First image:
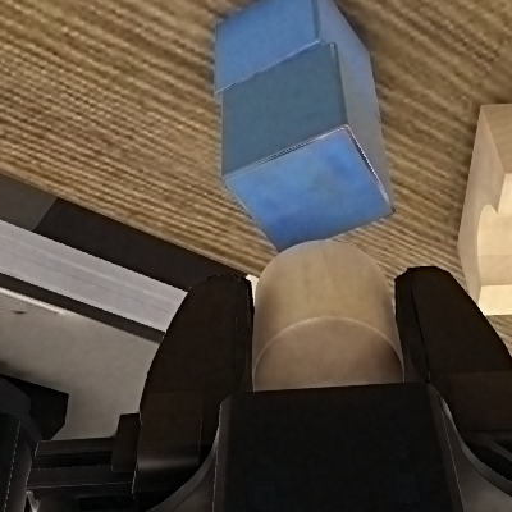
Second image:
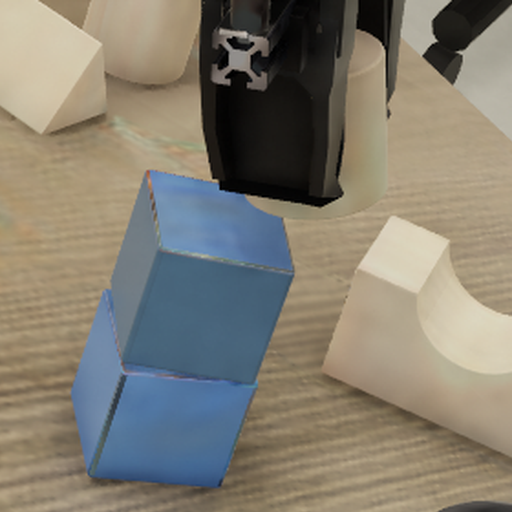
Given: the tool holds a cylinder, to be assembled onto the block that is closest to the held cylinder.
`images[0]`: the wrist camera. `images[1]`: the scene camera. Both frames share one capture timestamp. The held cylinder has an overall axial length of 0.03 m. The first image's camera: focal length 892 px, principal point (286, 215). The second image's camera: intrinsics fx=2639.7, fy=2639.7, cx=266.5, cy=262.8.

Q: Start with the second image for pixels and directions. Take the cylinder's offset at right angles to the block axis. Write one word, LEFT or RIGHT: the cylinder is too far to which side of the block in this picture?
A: RIGHT
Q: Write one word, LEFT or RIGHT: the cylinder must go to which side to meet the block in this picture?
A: LEFT
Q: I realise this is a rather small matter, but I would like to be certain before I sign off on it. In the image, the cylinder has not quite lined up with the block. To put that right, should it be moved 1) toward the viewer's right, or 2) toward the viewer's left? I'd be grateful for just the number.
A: 2
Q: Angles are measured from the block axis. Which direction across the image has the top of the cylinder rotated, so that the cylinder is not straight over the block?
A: Left
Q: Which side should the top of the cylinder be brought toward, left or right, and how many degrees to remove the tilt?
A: Right, 20.0°
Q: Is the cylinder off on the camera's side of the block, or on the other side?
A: the camera's side
